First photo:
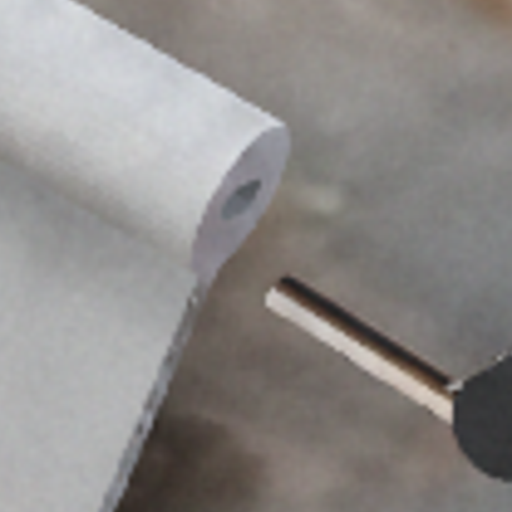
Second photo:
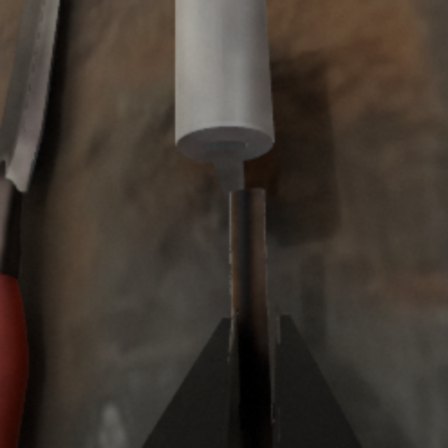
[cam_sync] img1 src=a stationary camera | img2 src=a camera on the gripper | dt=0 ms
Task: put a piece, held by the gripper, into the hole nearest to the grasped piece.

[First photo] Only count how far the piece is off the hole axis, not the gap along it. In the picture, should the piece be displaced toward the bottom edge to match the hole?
No

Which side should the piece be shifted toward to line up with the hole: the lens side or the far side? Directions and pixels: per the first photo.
the lens side
